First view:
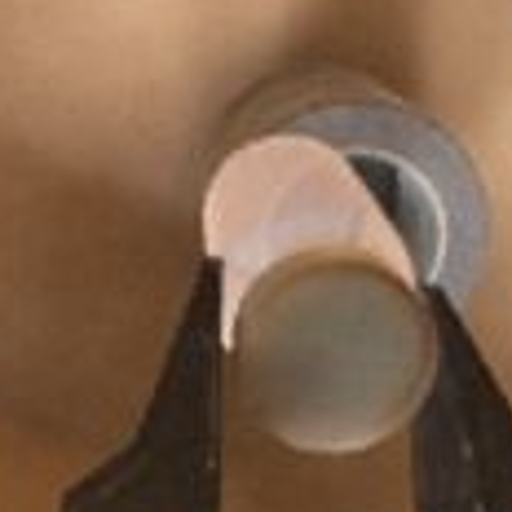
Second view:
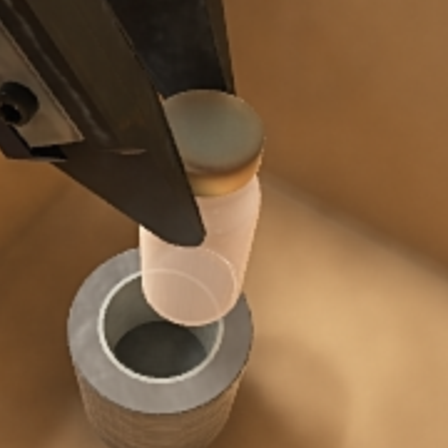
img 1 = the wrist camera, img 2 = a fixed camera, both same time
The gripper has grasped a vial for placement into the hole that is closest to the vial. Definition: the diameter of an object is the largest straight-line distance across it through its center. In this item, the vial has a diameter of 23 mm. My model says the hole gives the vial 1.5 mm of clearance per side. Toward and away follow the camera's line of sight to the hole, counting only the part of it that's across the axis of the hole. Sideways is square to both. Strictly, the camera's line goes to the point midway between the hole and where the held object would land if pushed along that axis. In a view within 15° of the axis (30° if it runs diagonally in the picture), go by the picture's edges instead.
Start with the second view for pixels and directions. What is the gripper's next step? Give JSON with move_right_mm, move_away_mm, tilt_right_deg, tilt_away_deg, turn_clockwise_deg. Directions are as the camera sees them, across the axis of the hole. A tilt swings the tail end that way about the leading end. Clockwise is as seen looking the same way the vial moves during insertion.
{"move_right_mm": -6.2, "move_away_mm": -10.0, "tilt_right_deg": 1, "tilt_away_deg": -1, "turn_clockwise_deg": 0}
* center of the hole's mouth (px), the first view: [353, 241]
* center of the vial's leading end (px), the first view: [284, 211]
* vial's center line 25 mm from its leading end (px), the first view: [304, 268]
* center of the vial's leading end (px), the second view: [191, 283]
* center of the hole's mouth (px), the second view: [161, 322]
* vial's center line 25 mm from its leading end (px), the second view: [197, 221]
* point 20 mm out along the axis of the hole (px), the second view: [162, 279]
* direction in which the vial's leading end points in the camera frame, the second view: [-0.04, 0.58, 0.81]
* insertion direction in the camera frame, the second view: [-0.05, 0.57, 0.82]
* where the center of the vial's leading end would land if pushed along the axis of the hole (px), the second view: [191, 285]
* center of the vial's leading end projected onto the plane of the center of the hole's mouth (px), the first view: [283, 208]

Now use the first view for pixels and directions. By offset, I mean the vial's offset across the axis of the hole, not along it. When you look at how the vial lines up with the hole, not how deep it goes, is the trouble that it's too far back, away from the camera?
No

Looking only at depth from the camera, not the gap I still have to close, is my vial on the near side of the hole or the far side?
It's on the near side.
